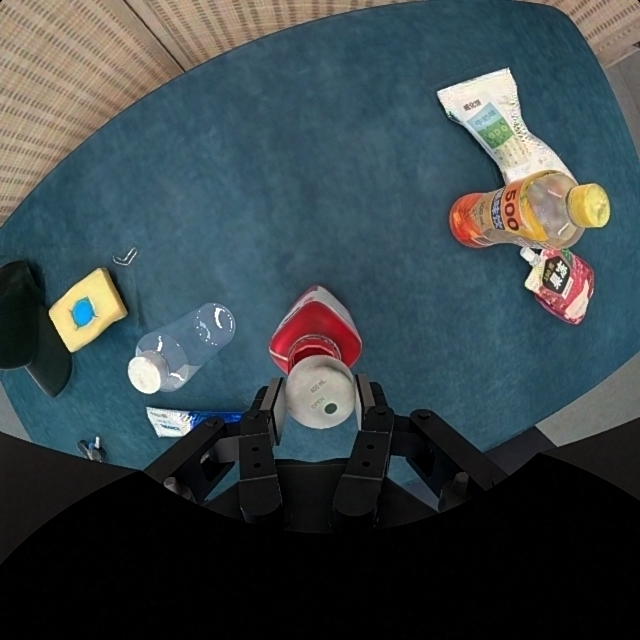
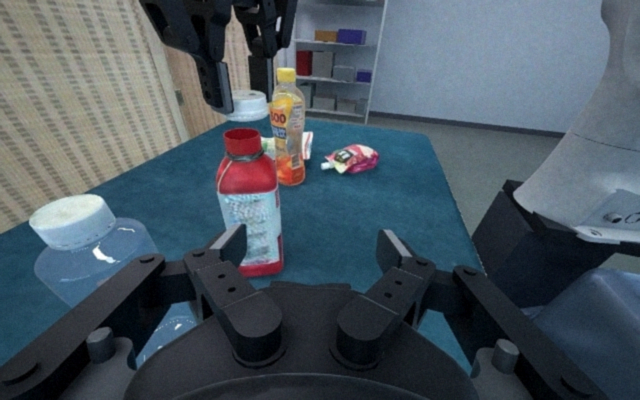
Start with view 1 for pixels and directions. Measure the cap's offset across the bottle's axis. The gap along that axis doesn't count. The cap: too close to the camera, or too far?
Too far

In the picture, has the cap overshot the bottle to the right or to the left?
It has overshot to the right.
